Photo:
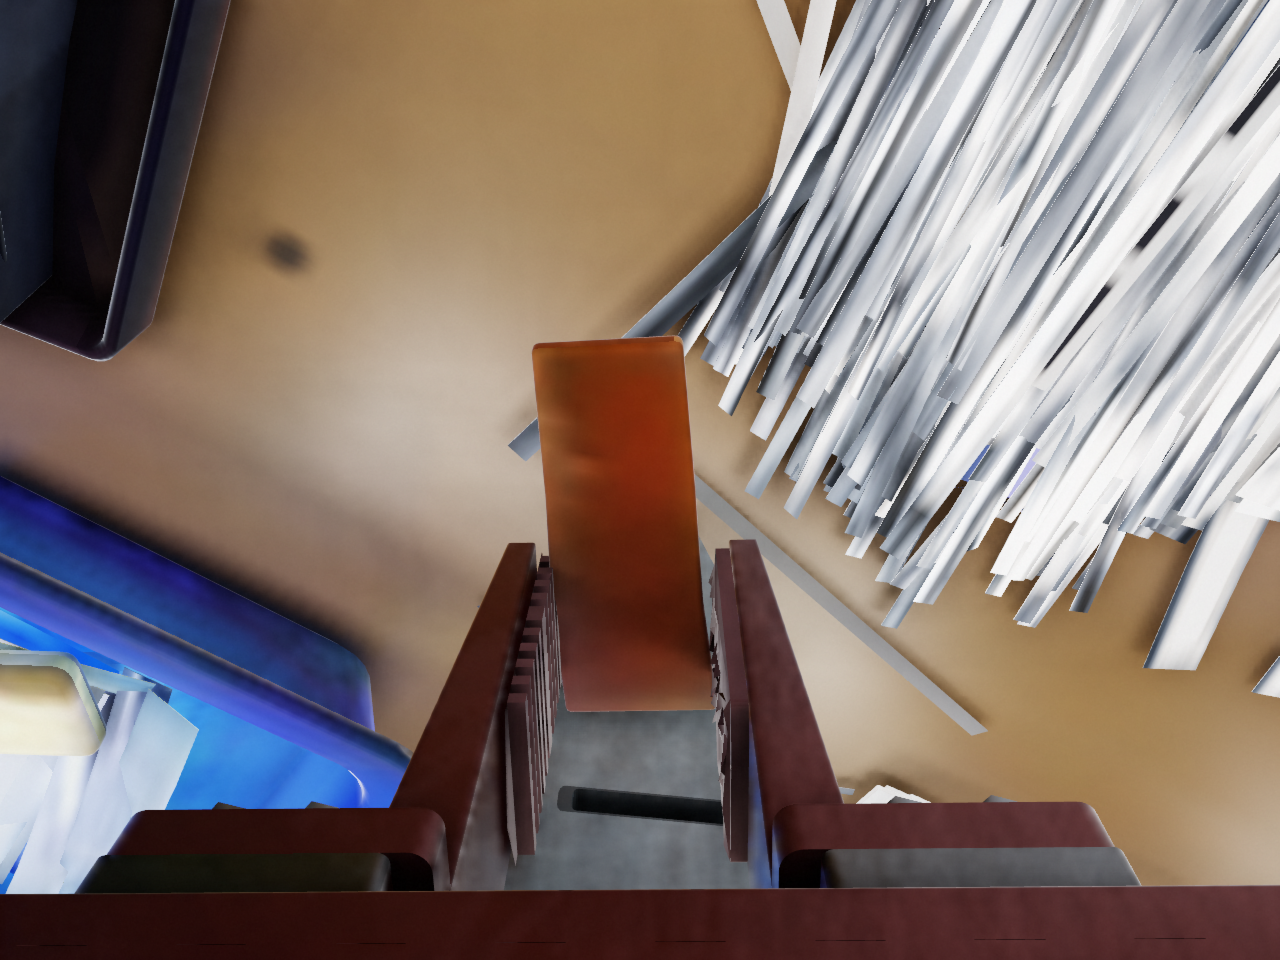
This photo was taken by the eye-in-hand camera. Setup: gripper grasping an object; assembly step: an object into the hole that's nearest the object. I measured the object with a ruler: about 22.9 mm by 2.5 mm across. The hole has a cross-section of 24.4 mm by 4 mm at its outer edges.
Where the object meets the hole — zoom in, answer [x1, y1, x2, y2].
[340, 230, 1050, 940]
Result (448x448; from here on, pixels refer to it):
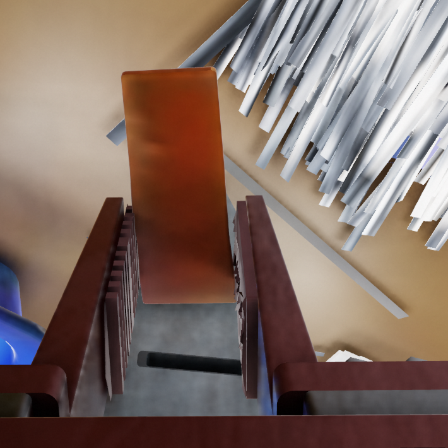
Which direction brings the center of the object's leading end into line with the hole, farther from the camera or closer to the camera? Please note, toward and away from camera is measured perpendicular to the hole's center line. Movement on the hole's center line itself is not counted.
closer
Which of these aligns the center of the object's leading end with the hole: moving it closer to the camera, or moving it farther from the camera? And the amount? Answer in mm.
9.2 mm closer
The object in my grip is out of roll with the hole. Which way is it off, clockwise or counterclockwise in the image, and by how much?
Counterclockwise, by 2°.
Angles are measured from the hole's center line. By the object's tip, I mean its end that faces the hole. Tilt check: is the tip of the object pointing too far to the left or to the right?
right
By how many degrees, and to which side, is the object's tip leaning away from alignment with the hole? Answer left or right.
7 degrees, right
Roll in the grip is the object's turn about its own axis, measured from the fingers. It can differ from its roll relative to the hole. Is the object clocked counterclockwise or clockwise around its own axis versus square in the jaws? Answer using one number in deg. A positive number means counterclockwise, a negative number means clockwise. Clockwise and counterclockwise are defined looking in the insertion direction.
-1
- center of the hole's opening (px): (196, 363)
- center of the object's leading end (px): (190, 300)
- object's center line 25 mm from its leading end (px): (182, 224)
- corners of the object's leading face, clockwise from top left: (143, 297), (237, 296), (238, 304), (142, 305)
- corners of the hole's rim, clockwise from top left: (147, 352), (247, 361), (247, 375), (145, 365)
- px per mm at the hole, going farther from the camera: 3.4
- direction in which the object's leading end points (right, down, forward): [0.07, 0.79, 0.62]
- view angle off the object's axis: 42°
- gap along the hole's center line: 11.7 mm
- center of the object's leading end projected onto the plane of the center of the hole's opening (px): (187, 332)
